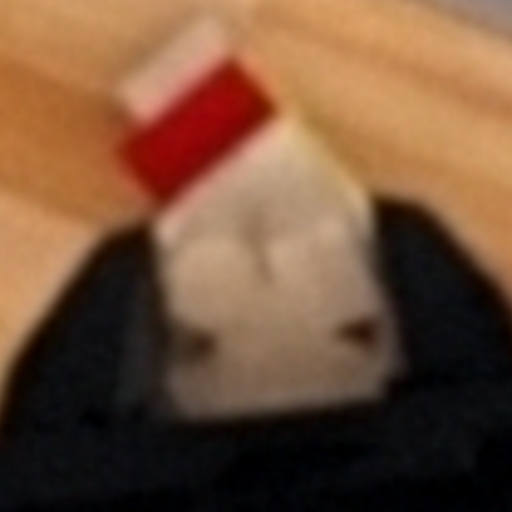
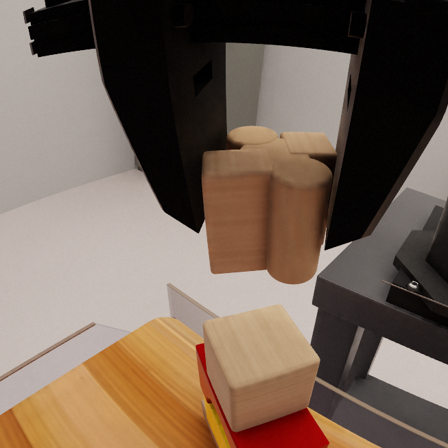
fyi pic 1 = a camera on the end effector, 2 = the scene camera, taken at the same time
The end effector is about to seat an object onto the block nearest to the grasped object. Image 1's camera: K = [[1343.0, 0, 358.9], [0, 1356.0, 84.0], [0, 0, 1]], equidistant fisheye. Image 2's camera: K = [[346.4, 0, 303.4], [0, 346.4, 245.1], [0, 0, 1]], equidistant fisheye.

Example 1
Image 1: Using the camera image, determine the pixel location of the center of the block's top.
(272, 241)
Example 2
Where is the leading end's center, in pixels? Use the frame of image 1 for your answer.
(271, 268)
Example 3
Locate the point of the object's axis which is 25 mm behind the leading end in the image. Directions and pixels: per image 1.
(271, 333)
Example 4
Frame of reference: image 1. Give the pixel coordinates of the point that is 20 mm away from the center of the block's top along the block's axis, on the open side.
(272, 257)
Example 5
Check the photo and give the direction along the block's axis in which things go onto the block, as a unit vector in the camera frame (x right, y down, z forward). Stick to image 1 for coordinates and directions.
[-0.06, 0.00, 1.00]
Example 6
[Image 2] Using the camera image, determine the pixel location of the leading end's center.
(267, 243)
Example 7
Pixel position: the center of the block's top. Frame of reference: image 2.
(259, 339)
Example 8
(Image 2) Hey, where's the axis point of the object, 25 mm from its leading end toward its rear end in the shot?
(272, 154)
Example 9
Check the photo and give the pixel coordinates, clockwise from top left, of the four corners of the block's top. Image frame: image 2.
(201, 318), (281, 301), (322, 358), (231, 386)
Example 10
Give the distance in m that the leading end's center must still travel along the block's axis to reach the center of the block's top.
0.034 m
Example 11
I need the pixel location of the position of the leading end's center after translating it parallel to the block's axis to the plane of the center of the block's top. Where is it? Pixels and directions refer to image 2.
(259, 338)
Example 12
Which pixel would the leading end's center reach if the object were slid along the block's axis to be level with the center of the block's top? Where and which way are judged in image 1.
(272, 239)
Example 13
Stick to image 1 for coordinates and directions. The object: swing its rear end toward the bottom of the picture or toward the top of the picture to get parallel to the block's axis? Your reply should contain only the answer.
up
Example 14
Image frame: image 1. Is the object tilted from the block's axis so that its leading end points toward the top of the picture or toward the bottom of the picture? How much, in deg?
up, 10°
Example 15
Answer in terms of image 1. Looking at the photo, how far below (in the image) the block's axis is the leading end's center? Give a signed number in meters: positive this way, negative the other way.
0.000
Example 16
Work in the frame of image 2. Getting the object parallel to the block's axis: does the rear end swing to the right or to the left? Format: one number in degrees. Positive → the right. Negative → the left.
+3
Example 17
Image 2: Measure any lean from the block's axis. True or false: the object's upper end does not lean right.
true
